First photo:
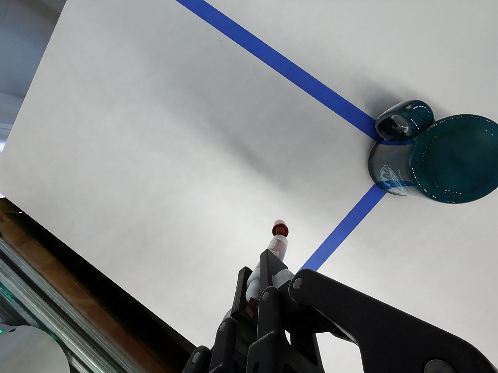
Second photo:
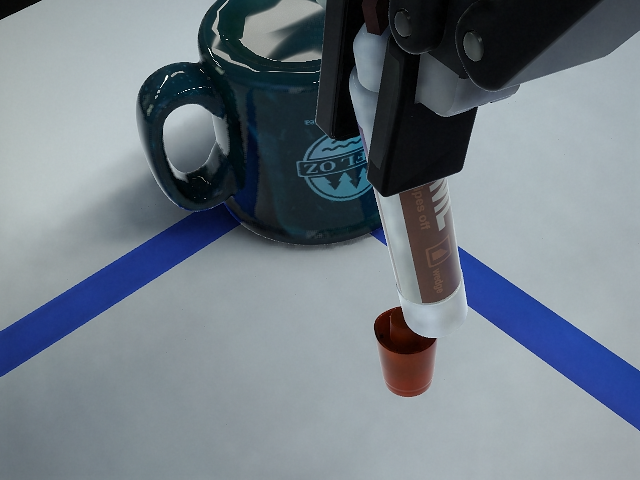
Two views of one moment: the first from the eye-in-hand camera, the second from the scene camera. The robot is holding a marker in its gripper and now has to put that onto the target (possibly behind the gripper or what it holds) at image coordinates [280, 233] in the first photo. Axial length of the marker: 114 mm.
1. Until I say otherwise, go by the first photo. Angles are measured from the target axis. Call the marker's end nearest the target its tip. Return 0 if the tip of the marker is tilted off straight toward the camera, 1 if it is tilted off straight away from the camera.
1
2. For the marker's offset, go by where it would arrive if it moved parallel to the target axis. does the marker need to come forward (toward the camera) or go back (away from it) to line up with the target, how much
forward, 8.4 mm
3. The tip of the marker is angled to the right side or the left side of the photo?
It is angled to the right side.
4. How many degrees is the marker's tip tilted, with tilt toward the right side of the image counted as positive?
9°
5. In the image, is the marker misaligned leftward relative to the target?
Yes
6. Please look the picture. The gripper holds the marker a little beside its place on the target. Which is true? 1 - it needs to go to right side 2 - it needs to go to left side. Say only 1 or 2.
1
